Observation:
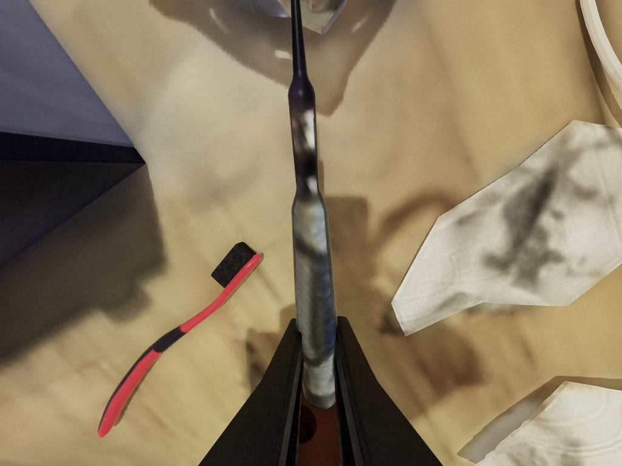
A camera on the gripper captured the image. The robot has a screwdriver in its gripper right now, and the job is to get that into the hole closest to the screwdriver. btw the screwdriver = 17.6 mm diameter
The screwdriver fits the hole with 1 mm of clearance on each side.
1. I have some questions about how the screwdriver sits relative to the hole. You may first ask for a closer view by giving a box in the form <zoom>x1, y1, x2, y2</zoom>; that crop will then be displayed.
<zoom>180, 196, 450, 466</zoom>
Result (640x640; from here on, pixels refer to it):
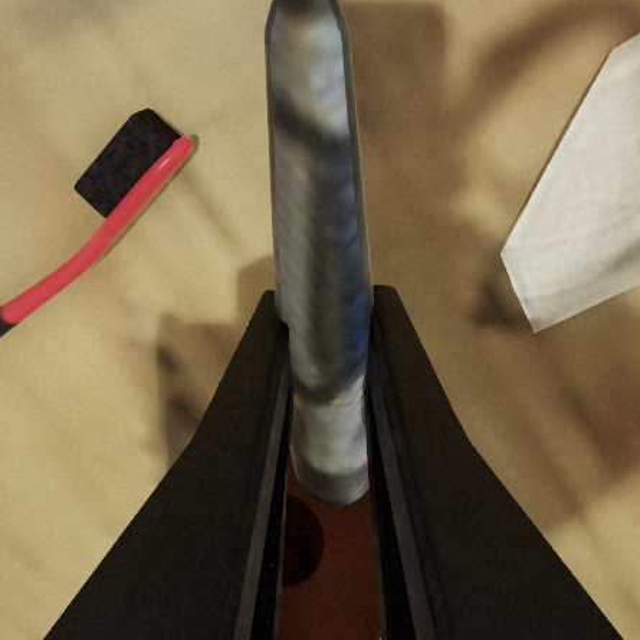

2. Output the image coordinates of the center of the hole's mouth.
(280, 535)

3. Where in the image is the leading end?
(334, 459)

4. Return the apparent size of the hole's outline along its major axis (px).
95 px

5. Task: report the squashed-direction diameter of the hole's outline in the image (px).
86 px

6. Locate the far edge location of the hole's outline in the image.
(291, 494)

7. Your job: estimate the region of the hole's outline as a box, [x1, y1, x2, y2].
[236, 492, 323, 586]

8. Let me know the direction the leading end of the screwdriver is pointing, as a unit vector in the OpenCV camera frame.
[0.06, 0.88, 0.47]

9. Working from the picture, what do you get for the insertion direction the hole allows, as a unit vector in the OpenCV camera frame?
[-0.18, 0.95, 0.26]

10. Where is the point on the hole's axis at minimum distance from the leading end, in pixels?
(301, 443)

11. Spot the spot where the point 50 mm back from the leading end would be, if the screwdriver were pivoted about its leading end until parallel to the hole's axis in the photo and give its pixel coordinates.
(387, 245)

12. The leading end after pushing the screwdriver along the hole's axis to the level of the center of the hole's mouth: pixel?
(312, 552)

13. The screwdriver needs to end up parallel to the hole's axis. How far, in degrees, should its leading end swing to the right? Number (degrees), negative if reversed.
-10

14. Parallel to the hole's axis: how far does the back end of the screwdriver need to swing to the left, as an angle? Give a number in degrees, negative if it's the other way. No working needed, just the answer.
-10

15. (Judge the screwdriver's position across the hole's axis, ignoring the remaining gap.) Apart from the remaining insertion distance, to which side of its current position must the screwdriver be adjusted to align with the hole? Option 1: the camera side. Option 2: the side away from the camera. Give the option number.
2

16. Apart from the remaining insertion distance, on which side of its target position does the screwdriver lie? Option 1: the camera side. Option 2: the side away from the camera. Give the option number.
1

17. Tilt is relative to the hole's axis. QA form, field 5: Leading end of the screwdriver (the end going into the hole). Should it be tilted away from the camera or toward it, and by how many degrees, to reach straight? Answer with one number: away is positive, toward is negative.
-16°

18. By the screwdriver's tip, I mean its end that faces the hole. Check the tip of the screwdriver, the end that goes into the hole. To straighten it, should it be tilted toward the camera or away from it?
Toward the camera

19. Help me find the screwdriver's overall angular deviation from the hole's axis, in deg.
19°
